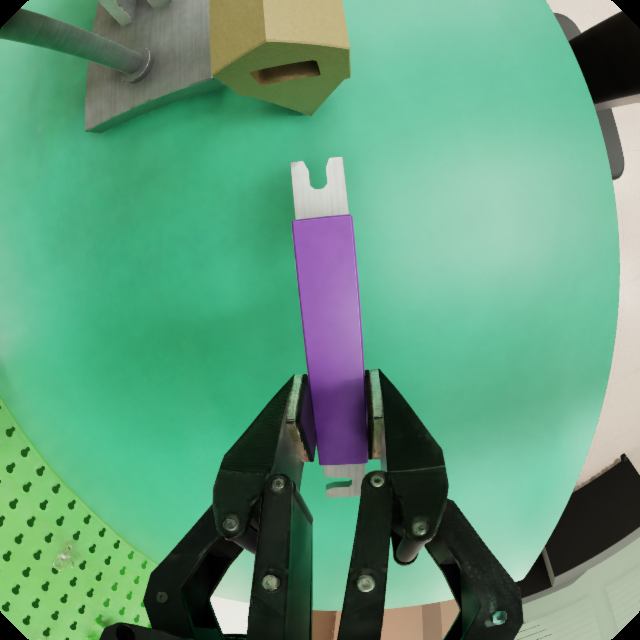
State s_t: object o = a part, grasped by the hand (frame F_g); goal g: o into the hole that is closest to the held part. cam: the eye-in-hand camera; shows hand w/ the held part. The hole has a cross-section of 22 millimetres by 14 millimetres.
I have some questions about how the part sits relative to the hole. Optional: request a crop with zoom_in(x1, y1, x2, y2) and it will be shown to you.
zoom_in(110, 0, 490, 380)
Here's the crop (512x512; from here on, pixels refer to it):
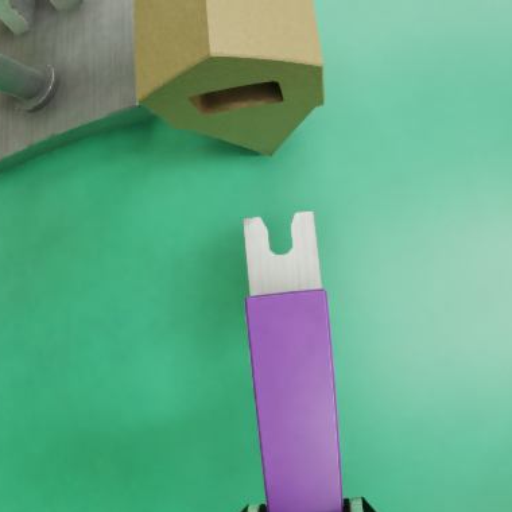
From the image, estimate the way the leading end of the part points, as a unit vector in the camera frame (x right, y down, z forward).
[-0.10, -0.97, -0.20]
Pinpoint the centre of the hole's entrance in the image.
[237, 98]
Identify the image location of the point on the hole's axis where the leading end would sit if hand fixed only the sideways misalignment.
[250, 216]
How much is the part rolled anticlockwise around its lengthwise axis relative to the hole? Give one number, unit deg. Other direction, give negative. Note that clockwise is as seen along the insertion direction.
-3
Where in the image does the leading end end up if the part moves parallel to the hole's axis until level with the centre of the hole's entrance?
[265, 102]
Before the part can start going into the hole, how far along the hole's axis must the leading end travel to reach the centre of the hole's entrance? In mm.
33.1 mm
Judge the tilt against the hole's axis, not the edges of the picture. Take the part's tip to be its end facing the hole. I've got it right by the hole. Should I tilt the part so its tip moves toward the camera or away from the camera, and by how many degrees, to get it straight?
Tip toward the camera, 11°
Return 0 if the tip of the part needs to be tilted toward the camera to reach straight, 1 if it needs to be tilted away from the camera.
0
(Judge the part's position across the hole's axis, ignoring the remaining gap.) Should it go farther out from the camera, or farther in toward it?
Farther in toward the camera, 4.7 mm.
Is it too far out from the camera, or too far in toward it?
Too far out from the camera, 4.7 mm.
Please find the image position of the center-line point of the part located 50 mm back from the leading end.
[297, 408]
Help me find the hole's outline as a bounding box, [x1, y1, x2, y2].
[186, 80, 284, 115]
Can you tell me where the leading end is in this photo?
[278, 216]
